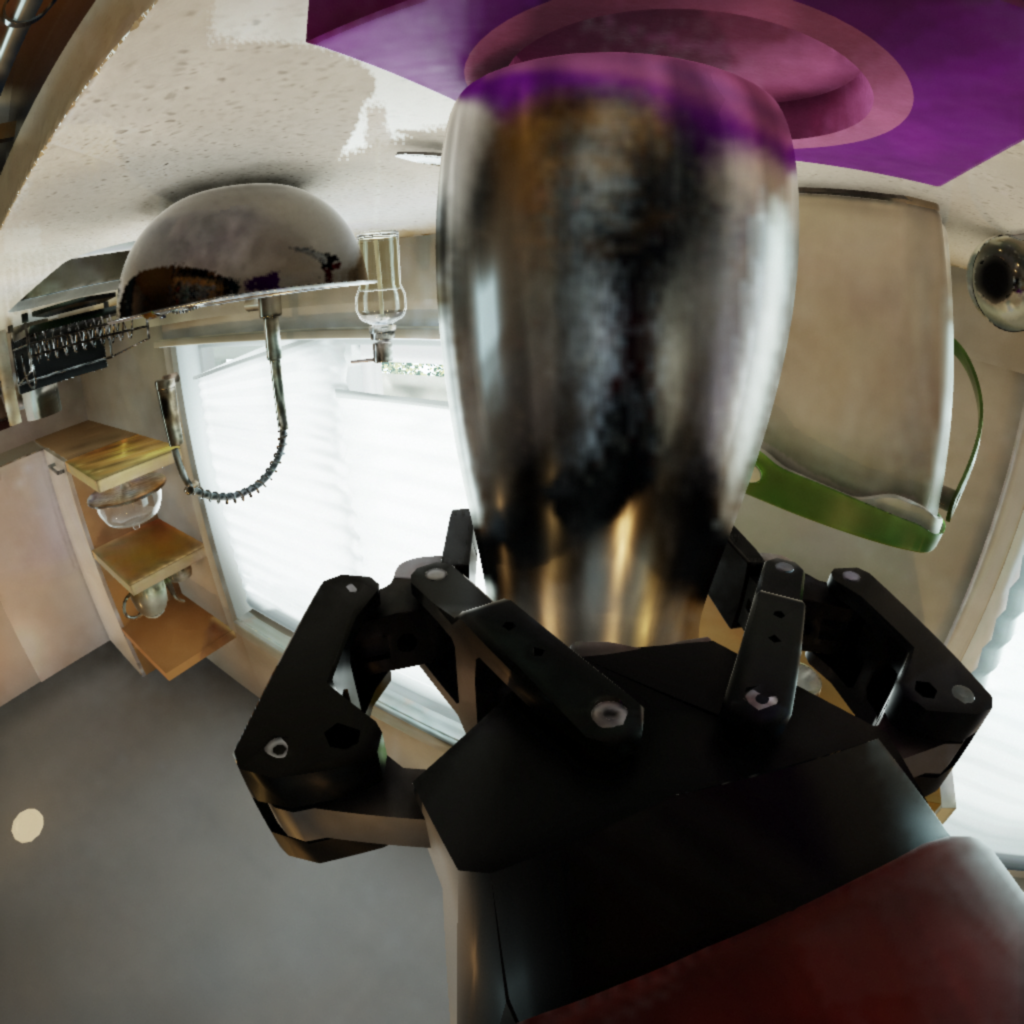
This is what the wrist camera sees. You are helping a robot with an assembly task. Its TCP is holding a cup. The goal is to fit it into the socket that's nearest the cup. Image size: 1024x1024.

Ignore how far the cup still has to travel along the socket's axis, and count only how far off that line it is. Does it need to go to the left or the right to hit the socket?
right
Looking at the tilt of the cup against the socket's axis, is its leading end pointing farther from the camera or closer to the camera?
closer
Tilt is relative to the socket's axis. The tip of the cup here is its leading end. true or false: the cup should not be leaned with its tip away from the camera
false
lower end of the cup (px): [620, 102]
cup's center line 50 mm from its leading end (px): [621, 298]
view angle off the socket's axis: 69.3°
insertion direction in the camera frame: [-0.01, -0.91, -0.42]
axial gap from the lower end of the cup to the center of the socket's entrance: 3.5 mm
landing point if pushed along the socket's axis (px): [620, 89]
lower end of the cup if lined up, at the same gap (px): [692, 106]
